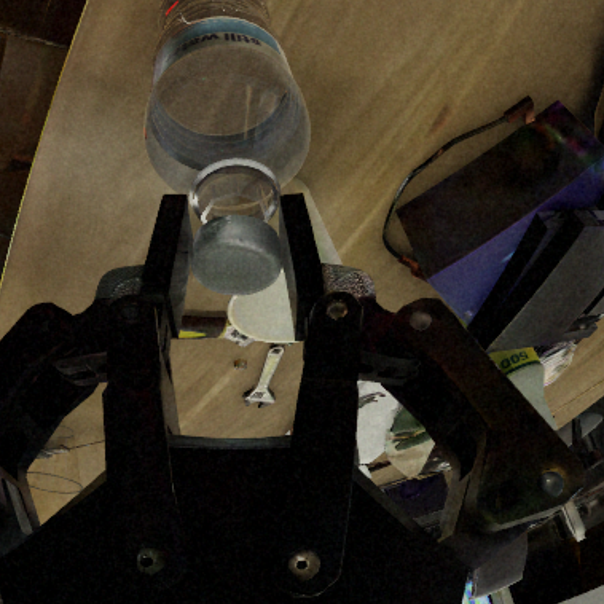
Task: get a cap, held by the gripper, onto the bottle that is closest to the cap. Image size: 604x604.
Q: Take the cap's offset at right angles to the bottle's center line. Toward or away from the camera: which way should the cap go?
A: Toward the camera
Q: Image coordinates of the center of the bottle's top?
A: [235, 217]
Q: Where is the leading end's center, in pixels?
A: [236, 244]
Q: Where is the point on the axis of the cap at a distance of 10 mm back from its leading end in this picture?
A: [237, 270]
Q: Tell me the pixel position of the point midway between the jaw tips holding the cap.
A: [235, 215]
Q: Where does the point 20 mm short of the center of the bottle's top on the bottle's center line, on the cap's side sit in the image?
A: [240, 266]
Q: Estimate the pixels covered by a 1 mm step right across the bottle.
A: 3.3
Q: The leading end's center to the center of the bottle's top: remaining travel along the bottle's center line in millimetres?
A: 8.0 mm
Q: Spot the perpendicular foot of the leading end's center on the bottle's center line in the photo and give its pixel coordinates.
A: [237, 236]
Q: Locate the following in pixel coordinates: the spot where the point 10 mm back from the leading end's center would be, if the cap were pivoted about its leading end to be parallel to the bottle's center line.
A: [239, 269]
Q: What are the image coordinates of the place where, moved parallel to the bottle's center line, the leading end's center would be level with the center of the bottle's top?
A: [234, 225]
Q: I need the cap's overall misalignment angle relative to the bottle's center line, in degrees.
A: 5 degrees
